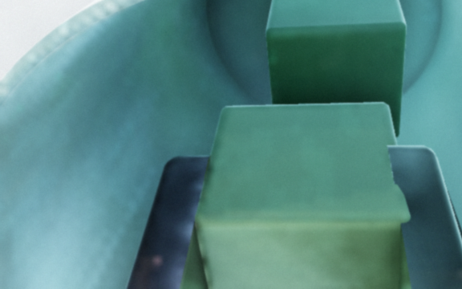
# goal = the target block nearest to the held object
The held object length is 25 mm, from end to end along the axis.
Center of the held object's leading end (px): (306, 166)
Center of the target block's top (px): (335, 88)
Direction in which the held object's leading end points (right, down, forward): [0.09, -0.57, 0.82]
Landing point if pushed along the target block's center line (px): (308, 99)
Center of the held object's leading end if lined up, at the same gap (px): (338, 154)
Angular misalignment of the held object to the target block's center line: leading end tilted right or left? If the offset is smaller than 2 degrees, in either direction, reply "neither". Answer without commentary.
neither
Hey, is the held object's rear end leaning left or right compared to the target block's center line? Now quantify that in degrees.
Right, 1 degree
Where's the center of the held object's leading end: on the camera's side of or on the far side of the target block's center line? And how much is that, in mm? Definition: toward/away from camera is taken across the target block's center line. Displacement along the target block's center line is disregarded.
Far side, 2.5 mm
